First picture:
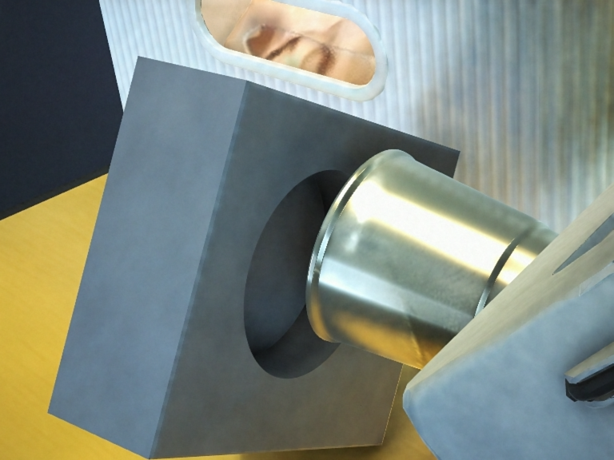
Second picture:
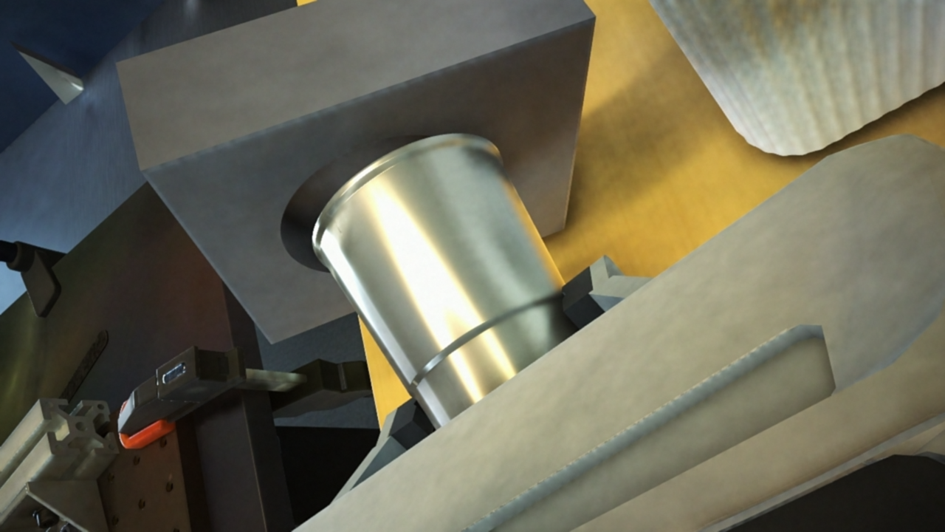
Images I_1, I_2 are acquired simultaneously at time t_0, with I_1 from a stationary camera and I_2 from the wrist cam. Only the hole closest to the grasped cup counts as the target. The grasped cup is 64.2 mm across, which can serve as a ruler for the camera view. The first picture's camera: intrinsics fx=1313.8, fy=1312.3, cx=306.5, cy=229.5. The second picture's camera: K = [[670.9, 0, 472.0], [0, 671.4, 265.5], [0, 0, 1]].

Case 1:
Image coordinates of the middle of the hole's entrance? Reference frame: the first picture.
(313, 275)
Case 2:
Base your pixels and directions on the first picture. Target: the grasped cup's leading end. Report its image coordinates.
(364, 245)
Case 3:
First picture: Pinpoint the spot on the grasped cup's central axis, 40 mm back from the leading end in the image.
(474, 291)
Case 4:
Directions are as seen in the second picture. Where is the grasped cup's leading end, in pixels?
(409, 206)
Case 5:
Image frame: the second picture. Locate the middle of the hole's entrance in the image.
(383, 211)
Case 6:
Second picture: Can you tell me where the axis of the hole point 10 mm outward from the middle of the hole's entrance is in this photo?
(393, 234)
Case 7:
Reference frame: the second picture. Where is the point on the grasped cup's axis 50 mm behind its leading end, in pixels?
(489, 342)
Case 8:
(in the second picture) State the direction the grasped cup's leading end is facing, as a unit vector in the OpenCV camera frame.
[-0.48, -0.80, 0.37]
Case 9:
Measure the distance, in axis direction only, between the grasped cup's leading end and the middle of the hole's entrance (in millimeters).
11.1 mm
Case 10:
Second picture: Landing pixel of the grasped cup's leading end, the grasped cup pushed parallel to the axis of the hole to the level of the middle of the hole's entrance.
(397, 180)
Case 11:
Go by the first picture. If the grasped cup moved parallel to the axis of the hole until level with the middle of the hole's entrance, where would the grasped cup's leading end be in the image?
(335, 237)
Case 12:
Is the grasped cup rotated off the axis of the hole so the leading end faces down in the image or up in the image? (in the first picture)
Up
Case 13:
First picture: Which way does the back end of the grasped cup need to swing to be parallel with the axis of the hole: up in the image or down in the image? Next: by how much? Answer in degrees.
Up, 5 degrees
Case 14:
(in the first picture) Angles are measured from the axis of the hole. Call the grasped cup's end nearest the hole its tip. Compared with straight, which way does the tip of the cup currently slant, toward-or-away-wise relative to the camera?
Toward the camera
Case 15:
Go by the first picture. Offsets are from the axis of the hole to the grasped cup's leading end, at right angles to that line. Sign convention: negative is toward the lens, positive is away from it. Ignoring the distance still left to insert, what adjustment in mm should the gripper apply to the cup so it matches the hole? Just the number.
-5.8
